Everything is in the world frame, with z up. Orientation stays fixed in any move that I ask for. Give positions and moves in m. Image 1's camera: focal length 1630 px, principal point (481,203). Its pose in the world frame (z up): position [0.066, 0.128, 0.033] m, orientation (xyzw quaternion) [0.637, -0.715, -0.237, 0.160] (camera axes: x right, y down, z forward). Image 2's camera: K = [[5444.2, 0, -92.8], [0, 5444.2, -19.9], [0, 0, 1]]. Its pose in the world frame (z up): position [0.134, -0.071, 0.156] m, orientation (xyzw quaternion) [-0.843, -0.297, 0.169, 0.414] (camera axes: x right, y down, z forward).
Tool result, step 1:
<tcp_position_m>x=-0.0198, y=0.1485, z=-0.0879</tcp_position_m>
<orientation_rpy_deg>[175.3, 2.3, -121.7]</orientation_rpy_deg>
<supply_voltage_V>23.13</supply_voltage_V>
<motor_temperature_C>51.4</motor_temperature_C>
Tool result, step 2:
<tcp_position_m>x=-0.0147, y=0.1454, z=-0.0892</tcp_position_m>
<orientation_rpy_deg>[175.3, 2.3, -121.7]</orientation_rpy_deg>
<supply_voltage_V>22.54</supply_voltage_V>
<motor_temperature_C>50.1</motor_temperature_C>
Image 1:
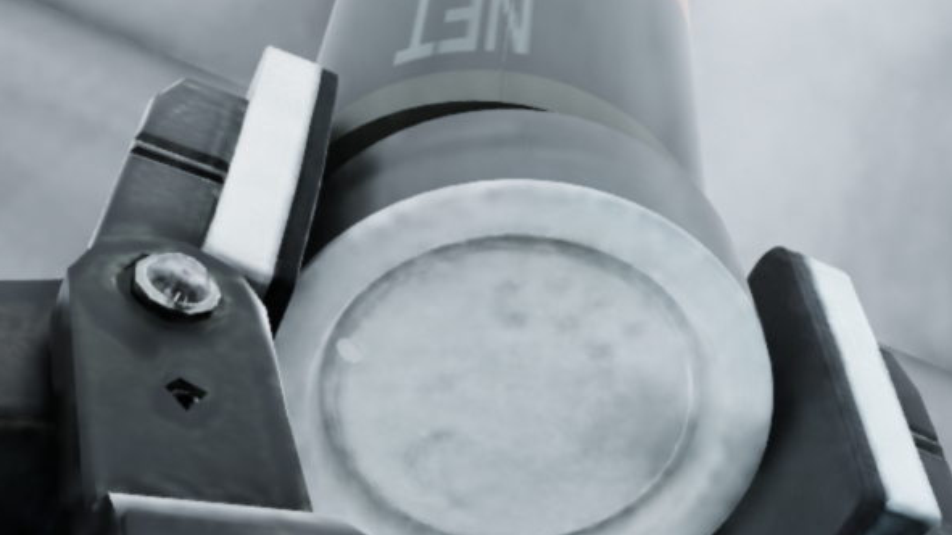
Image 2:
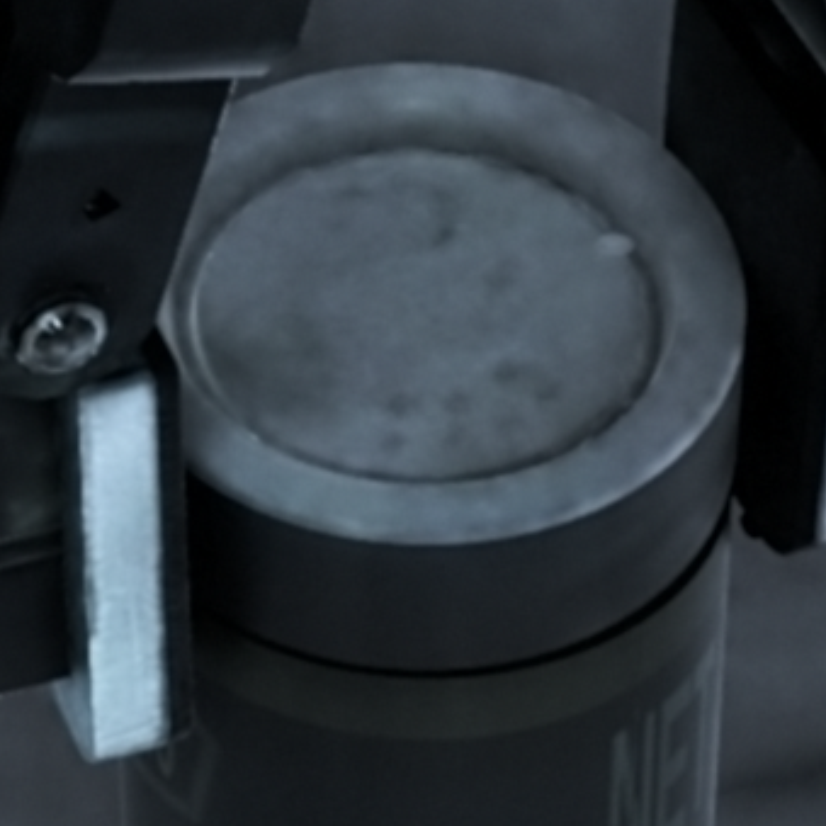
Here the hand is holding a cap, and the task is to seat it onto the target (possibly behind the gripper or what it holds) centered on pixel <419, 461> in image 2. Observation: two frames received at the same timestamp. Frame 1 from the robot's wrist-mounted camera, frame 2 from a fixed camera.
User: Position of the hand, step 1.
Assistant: x=-0.0198, y=0.1485, z=-0.0879
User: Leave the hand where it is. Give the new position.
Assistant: x=-0.0147, y=0.1454, z=-0.0892
